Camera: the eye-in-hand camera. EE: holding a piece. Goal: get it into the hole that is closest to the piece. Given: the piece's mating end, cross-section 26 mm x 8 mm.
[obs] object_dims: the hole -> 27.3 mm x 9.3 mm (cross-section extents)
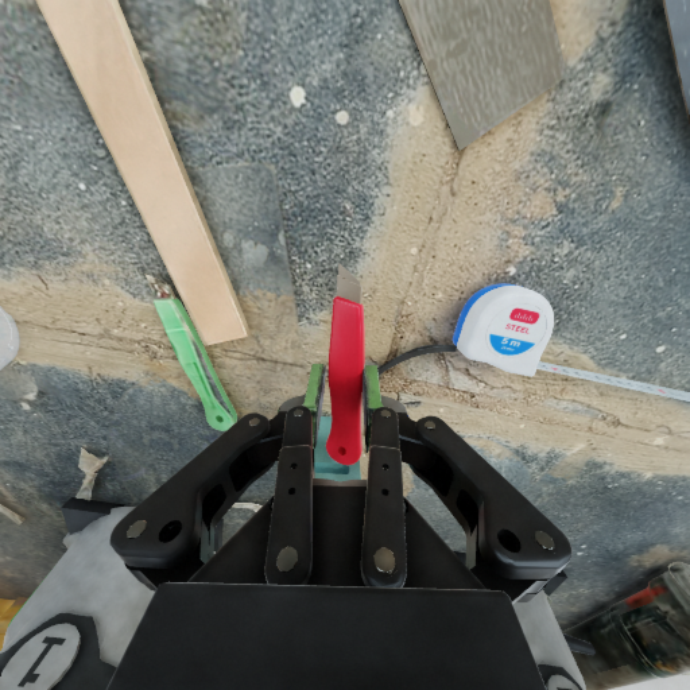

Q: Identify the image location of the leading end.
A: (343, 461)
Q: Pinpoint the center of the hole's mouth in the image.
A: (331, 468)
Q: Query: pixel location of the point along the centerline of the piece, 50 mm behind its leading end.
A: (344, 405)
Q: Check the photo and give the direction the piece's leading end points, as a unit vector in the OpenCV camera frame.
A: [-0.02, 0.92, 0.40]
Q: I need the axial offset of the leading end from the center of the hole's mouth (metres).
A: 0.008 m
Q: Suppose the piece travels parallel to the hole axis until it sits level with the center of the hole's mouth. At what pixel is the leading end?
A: (342, 468)
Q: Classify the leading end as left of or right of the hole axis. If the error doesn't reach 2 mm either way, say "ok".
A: right
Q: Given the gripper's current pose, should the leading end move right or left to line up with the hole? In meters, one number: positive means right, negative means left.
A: -0.008
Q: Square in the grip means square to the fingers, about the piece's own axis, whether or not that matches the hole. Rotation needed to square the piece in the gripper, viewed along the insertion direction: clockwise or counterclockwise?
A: Counterclockwise
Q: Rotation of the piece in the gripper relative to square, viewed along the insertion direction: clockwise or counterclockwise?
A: Clockwise
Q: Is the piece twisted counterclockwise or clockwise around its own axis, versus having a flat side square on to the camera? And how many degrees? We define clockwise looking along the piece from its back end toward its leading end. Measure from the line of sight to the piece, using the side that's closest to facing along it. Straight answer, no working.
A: clockwise, 19 degrees
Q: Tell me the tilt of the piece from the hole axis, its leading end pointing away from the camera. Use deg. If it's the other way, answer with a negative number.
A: 0
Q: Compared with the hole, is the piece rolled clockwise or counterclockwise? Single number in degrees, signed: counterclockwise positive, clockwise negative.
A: -20
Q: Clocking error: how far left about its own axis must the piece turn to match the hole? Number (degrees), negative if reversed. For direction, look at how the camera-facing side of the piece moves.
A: -20
